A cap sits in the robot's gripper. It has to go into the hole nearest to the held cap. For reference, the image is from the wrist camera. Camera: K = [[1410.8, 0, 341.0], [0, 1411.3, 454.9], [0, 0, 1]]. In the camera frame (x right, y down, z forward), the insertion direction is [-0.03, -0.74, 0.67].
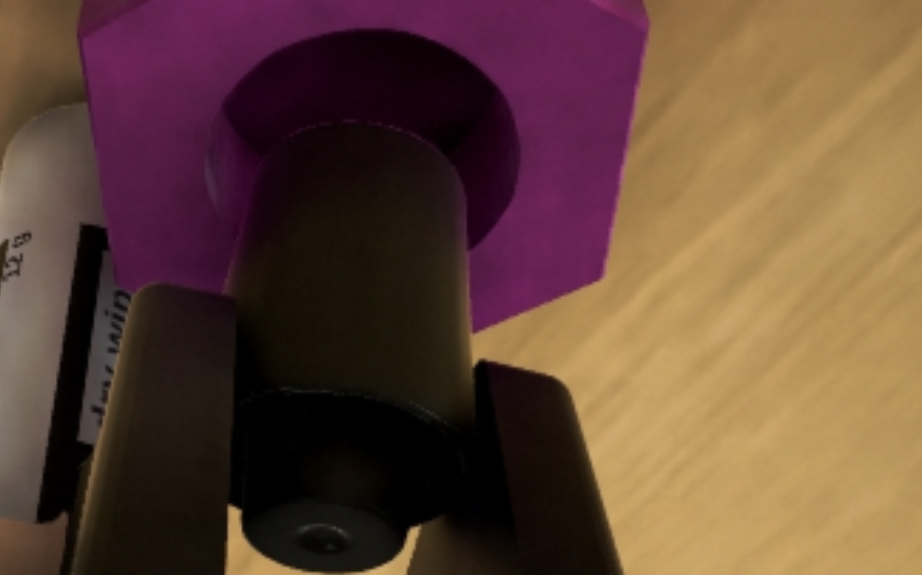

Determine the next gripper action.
Tilt the cap's tail end 7 deg to the right and 11 deg toward the viewer, pivoting on its leading end. Then push it straight in.
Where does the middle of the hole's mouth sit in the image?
[362, 169]
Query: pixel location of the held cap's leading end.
[358, 195]
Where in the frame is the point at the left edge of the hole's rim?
[204, 179]
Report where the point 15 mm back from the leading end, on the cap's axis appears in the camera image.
[340, 368]
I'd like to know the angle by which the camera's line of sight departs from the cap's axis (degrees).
48
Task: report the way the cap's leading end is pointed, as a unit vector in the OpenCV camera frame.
[0.09, -0.85, 0.52]
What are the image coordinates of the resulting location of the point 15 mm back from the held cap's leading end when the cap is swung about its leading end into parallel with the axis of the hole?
[367, 340]
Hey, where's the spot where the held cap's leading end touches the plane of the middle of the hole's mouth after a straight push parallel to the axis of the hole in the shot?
[357, 167]
